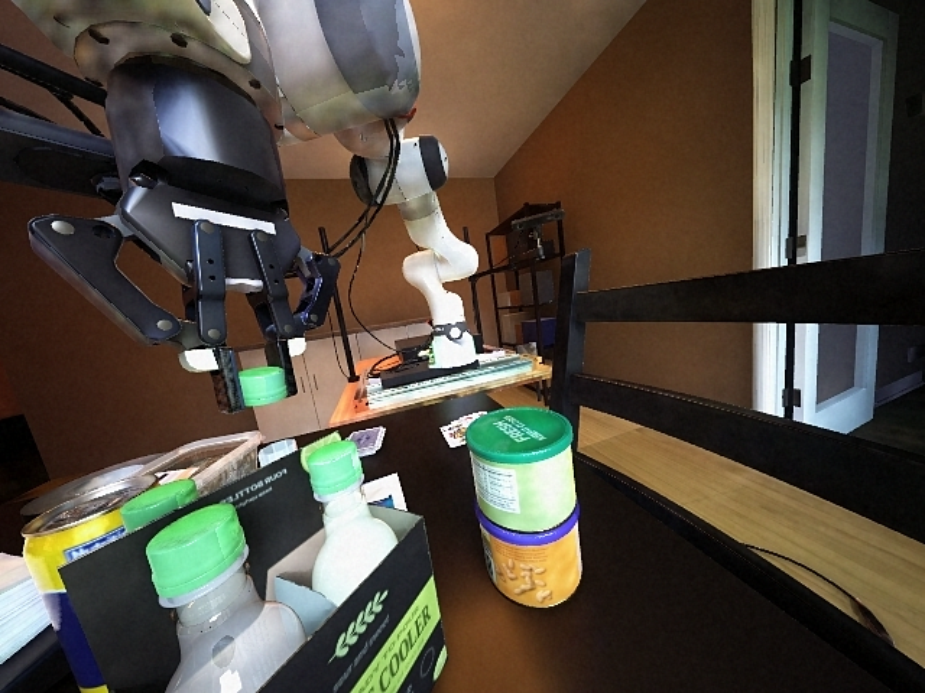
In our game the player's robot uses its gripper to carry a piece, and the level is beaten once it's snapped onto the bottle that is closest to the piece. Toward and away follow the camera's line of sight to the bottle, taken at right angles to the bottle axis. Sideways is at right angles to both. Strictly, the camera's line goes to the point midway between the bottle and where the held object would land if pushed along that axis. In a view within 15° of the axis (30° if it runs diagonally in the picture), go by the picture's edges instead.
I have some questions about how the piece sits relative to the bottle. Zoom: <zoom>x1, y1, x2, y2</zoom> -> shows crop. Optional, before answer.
<zoom>220, 350, 370, 500</zoom>
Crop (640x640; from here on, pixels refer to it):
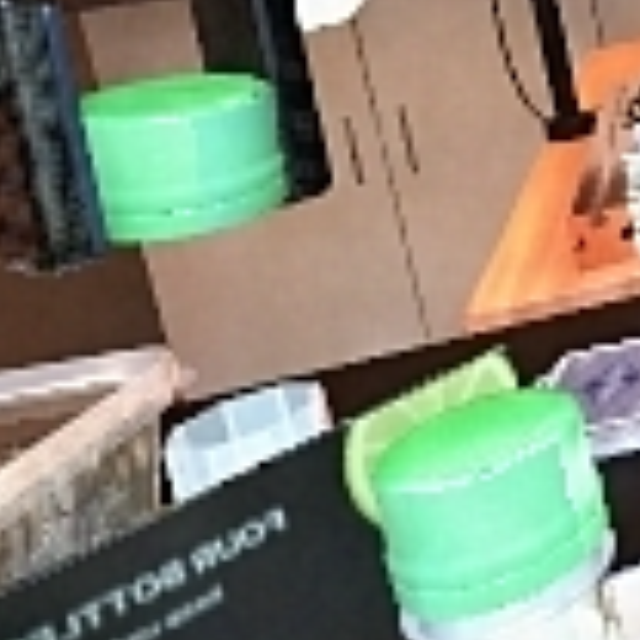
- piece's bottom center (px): (184, 208)
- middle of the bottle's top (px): (245, 416)
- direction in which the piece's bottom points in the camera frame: [-0.02, 0.98, 0.18]
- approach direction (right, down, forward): [0.15, 0.98, 0.14]
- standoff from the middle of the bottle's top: 33 mm
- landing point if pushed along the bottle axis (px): (237, 414)
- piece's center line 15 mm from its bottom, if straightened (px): (158, 110)

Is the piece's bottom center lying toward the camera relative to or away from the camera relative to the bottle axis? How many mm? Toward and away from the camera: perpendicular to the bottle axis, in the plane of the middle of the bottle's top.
Can't tell exactly from this view: somewhere between 0 mm and 12 mm away. I'd look again from closer, or from another side.

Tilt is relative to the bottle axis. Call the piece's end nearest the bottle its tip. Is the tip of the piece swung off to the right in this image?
No.

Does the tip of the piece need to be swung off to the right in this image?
Yes.

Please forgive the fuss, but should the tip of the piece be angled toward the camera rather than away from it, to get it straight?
Yes
